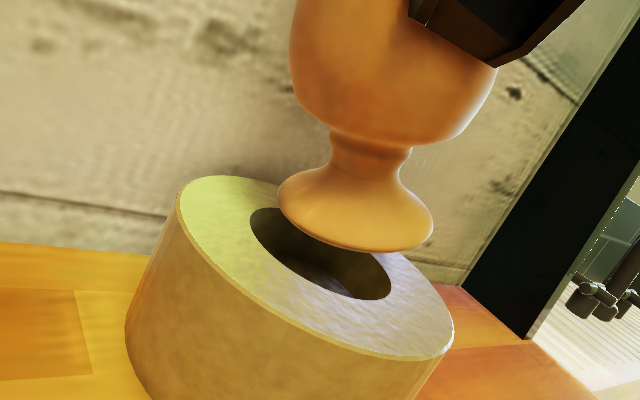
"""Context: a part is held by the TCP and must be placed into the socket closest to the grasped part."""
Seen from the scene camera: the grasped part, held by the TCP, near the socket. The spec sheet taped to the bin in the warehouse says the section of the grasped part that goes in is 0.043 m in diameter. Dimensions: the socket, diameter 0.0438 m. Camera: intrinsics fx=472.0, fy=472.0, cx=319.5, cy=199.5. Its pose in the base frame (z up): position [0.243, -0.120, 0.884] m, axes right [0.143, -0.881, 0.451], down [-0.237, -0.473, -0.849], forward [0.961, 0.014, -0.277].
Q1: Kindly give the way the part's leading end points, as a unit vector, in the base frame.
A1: [0.18, -0.26, -0.95]
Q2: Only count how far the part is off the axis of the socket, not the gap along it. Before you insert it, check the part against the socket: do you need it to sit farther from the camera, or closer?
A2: Closer
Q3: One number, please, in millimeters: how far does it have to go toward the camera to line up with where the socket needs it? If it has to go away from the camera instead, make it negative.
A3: +1.9 mm
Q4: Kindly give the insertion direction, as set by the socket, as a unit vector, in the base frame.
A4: [0.00, 0.00, -1.00]
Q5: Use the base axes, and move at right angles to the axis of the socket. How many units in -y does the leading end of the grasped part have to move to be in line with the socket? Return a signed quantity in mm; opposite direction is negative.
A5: -2.8
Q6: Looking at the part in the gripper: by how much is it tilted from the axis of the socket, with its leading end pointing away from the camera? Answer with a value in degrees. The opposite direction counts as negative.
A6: 12
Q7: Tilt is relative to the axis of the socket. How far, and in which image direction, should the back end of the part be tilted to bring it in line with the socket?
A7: 14° to the right
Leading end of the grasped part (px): (353, 213)
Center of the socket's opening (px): (322, 249)
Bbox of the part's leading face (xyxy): [276, 179, 429, 256]
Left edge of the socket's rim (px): (254, 211)
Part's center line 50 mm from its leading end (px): (398, 22)
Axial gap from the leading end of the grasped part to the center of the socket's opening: 13.1 mm
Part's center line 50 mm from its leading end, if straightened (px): (449, 41)
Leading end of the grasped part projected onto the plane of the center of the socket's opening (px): (331, 252)
